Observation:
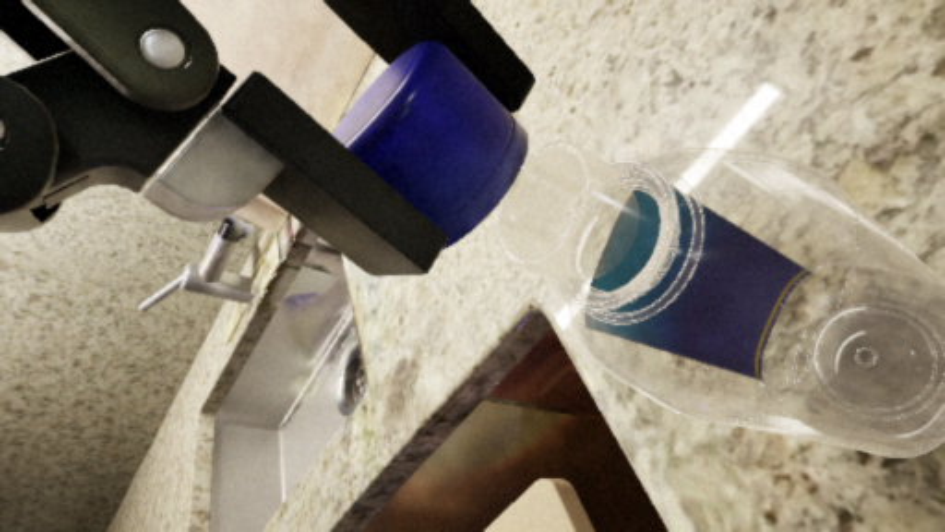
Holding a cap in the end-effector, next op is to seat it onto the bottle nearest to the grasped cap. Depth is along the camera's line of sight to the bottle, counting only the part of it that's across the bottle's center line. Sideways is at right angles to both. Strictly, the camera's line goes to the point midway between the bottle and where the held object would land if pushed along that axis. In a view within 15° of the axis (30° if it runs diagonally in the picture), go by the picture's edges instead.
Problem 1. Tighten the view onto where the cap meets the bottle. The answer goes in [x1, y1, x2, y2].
[350, 40, 690, 380]
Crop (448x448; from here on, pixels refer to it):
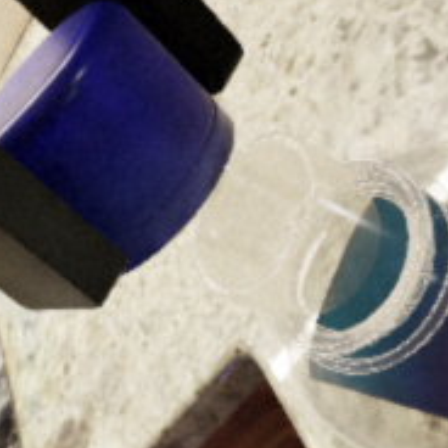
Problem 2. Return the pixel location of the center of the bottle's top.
[250, 214]
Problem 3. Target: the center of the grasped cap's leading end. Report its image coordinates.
[151, 195]
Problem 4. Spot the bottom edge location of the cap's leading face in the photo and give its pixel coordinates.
[82, 278]
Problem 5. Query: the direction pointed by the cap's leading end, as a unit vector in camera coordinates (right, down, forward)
[0.68, 0.56, 0.47]
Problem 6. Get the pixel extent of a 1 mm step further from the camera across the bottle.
4.3
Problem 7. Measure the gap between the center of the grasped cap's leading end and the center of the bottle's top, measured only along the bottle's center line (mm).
12.7
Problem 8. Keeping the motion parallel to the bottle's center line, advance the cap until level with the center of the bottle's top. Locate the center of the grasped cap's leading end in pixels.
[217, 224]
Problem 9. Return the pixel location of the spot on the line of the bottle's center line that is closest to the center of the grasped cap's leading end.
[183, 183]
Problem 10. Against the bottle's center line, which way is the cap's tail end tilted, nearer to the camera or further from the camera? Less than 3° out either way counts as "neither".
Further
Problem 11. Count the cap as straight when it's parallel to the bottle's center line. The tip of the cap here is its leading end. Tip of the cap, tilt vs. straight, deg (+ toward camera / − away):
8°
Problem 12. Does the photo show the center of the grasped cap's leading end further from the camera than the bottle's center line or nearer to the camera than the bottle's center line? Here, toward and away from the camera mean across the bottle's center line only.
Further
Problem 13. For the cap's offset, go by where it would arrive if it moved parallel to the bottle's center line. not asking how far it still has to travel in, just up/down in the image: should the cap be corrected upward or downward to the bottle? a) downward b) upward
b
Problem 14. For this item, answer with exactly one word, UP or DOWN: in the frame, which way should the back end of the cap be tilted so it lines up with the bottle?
DOWN
